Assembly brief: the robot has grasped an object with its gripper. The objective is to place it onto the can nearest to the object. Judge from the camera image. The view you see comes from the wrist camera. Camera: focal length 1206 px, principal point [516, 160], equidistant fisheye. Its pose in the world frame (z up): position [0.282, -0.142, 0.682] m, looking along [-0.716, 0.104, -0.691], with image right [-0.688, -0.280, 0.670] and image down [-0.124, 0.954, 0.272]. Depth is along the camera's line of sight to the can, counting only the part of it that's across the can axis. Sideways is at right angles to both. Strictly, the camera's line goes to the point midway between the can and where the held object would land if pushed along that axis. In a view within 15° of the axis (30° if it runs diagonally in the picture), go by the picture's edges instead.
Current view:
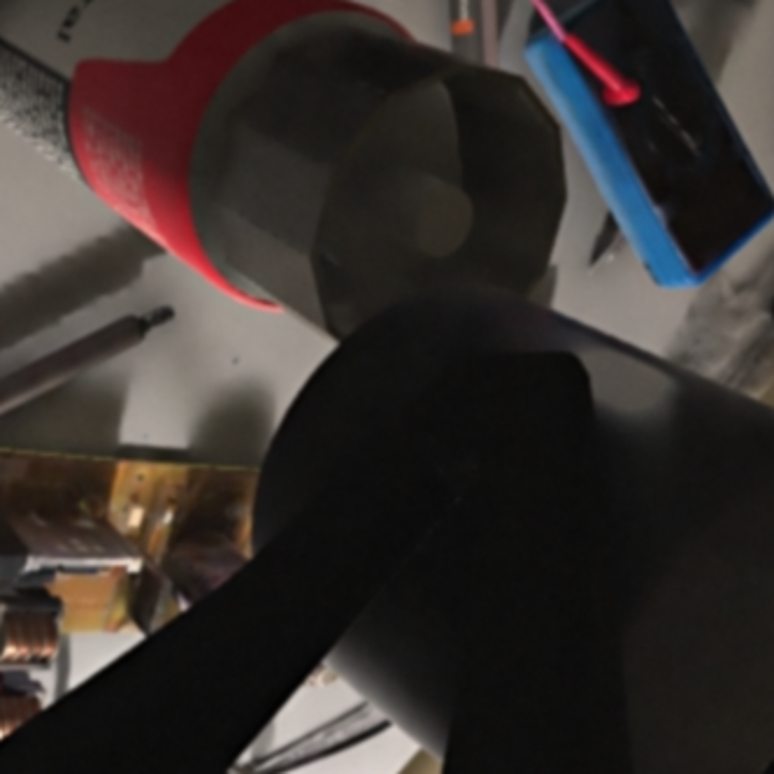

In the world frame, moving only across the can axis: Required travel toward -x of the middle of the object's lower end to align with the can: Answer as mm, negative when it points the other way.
12.1
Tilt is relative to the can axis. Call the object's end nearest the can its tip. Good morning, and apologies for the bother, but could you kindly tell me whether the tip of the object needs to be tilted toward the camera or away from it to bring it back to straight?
Toward
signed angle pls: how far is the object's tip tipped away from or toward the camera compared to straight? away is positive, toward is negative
+2.7°
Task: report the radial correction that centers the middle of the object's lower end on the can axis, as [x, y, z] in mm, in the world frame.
[-12.1, -29.0, 0.0]
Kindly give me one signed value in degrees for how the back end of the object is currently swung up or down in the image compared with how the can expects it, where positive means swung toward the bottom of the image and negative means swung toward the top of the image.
-2.6°
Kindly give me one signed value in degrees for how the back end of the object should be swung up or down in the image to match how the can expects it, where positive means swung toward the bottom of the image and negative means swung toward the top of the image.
+2.6°
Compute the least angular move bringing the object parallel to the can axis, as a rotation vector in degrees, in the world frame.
[-3, -2, 0]
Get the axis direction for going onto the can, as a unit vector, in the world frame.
[0.00, 0.00, -1.00]
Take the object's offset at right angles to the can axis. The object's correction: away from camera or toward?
Away from the camera.
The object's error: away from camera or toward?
Toward the camera.
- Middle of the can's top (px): [450, 225]
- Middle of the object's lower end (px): [431, 482]
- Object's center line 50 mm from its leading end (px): [733, 665]
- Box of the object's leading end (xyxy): [252, 283, 580, 661]
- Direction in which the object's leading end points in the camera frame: [-0.67, -0.21, 0.72]
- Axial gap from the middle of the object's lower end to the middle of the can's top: 22.2 mm
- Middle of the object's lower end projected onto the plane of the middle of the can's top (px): [333, 410]
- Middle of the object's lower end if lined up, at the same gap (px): [558, 277]
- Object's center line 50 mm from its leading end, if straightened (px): [731, 685]
